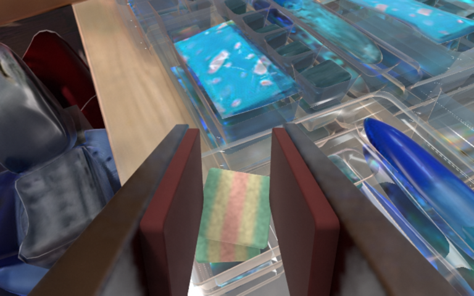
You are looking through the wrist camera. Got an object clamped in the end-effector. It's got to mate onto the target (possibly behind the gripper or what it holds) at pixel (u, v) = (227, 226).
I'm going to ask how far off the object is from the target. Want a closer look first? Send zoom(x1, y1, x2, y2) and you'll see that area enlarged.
zoom(140, 126, 310, 296)
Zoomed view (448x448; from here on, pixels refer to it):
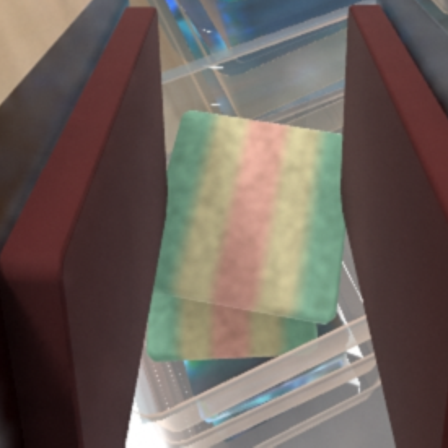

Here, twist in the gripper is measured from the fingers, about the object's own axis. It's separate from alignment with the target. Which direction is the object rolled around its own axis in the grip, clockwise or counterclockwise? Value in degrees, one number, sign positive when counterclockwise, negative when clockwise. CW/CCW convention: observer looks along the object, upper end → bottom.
-11

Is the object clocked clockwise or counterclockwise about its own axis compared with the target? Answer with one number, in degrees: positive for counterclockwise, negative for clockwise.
-12

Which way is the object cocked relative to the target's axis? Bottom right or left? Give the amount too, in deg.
Left, 4°

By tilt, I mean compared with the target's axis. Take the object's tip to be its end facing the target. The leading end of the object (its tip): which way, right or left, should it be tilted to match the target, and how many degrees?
Right, 4°

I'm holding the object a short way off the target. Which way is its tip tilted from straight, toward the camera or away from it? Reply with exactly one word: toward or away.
away

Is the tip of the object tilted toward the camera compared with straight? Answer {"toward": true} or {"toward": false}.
{"toward": false}
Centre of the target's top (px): (230,266)
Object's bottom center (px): (252,214)
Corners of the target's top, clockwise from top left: (154,194), (306,186), (319,349), (143,357)
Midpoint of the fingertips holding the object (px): (253,108)
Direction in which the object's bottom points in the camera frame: [-0.01, 0.58, 0.82]

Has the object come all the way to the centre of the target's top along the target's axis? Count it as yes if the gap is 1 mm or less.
No
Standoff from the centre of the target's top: 14.2 mm
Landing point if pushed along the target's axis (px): (260,265)
